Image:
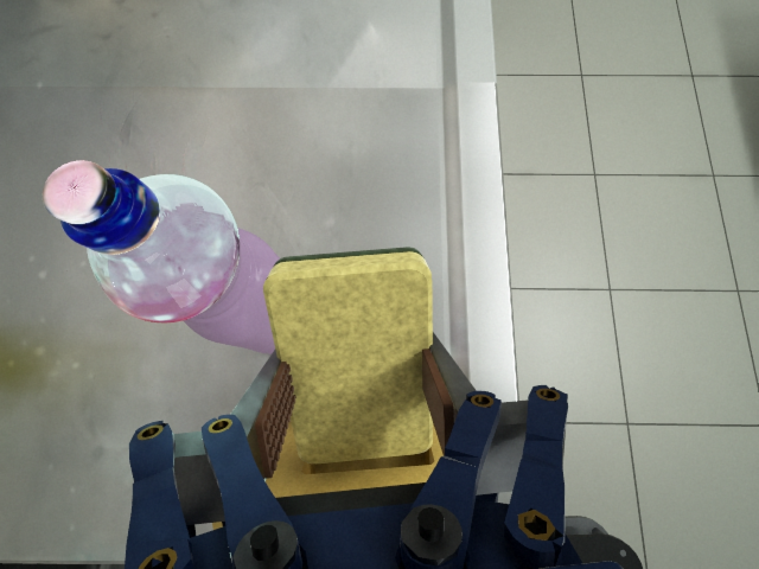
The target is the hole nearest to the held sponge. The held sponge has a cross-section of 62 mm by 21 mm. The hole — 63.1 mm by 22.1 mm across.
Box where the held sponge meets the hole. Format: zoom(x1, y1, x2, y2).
zoom(210, 189, 590, 569)
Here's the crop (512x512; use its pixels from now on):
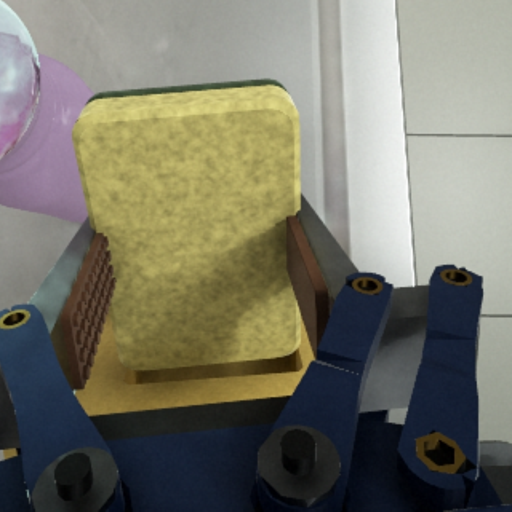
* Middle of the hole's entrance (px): (213, 357)
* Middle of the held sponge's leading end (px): (211, 343)
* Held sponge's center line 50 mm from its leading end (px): (199, 229)
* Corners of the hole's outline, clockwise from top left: (132, 344), (294, 332), (304, 371), (122, 385)
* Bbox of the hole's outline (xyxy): [122, 332, 304, 385]
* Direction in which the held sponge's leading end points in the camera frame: [0.06, 0.91, 0.41]
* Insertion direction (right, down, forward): [0.07, 0.98, 0.21]
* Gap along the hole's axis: 7.3 mm
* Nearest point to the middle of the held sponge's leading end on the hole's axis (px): (212, 339)
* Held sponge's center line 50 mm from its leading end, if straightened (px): (200, 214)
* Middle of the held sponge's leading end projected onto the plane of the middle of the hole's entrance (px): (212, 361)

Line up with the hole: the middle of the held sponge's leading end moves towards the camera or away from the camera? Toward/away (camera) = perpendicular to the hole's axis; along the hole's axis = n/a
Away

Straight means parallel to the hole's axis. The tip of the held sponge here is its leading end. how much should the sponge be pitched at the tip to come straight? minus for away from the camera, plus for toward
+12°

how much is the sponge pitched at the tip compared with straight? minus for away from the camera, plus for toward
-12°

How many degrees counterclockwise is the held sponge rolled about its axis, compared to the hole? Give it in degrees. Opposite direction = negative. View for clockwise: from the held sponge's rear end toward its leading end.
1

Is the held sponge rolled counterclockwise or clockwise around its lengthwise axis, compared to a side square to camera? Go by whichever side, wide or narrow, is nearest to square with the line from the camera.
Clockwise

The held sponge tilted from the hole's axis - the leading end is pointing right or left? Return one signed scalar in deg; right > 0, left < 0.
1
